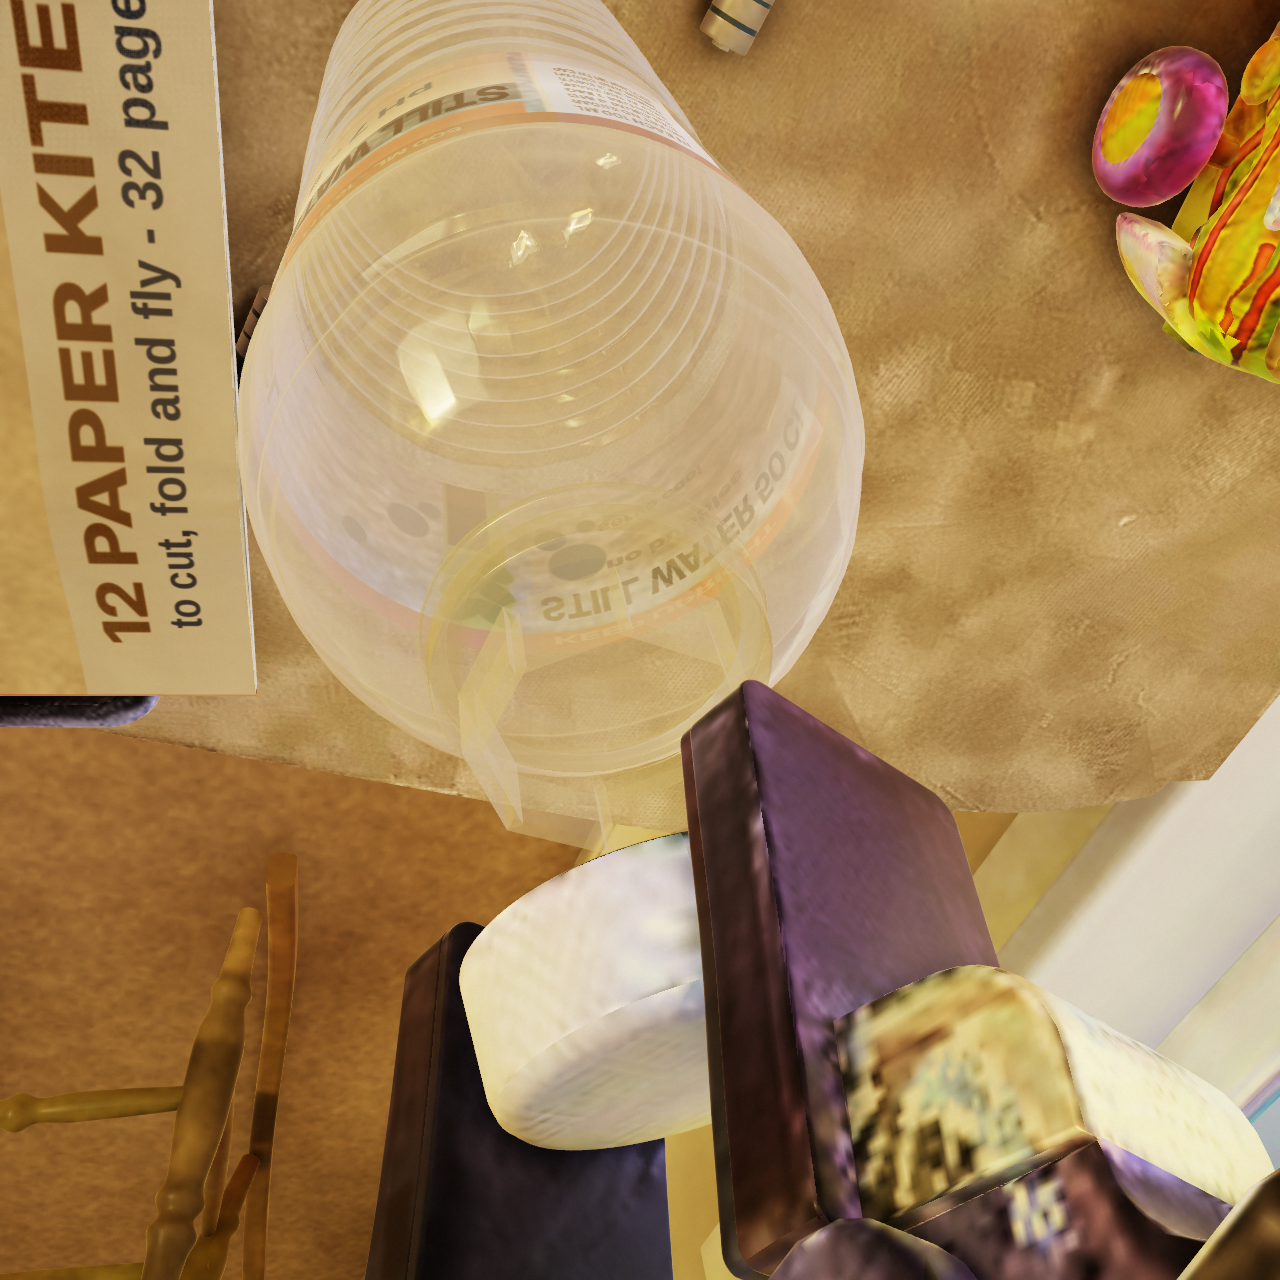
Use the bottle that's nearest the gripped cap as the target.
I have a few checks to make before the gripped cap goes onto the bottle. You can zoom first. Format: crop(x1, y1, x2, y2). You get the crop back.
crop(180, 550, 890, 1260)
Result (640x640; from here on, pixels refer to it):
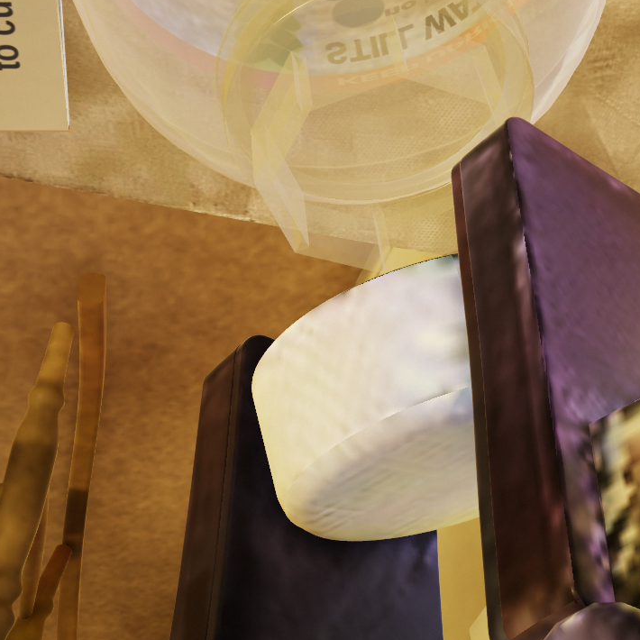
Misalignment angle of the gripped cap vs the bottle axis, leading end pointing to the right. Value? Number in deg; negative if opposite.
-6
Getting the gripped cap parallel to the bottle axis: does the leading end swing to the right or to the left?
Right
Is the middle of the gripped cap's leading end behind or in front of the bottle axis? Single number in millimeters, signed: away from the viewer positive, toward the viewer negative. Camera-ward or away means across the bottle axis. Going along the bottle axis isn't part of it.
7.9
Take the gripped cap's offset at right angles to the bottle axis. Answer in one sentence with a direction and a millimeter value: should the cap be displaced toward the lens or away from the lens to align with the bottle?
It should be displaced 7.9 mm toward the lens.
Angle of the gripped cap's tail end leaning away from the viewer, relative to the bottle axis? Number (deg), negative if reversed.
16
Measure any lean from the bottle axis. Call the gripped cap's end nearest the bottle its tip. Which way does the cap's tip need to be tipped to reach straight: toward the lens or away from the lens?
Away from the lens, by 16°.
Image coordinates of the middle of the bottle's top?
(394, 176)
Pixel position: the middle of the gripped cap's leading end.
(426, 344)
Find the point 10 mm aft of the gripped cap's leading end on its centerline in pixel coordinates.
(464, 460)
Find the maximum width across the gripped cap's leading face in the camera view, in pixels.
358 px
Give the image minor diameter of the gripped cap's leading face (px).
147 px
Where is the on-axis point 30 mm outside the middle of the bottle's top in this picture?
(459, 480)
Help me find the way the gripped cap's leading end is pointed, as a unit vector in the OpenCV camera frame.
[-0.28, -0.76, 0.59]
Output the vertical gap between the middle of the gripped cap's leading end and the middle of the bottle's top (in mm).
12.0 mm
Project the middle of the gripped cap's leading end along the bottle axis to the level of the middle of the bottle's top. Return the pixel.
(405, 241)
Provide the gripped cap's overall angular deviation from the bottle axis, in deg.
17°
